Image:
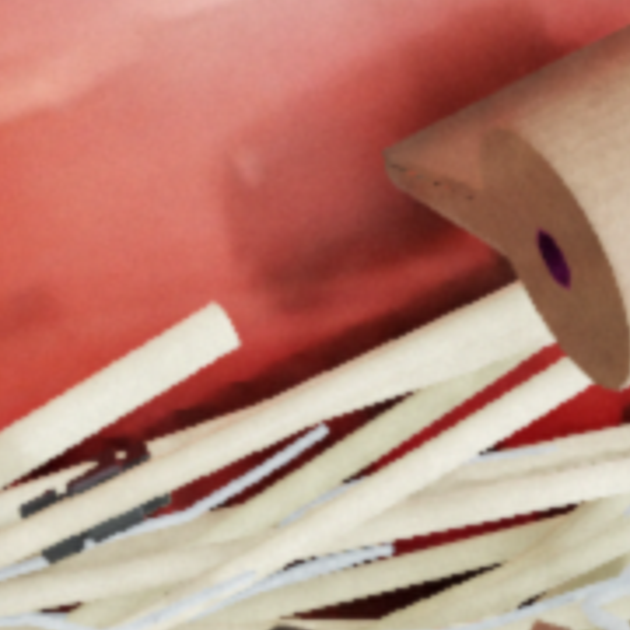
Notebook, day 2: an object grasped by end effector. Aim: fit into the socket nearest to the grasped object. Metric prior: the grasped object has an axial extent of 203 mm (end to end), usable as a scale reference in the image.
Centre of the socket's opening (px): [553, 258]
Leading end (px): [226, 323]
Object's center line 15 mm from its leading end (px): [108, 395]
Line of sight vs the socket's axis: 70°
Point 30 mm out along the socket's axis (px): [314, 383]
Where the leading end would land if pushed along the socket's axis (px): [500, 180]
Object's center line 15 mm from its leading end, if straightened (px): [104, 387]
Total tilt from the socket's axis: 7°
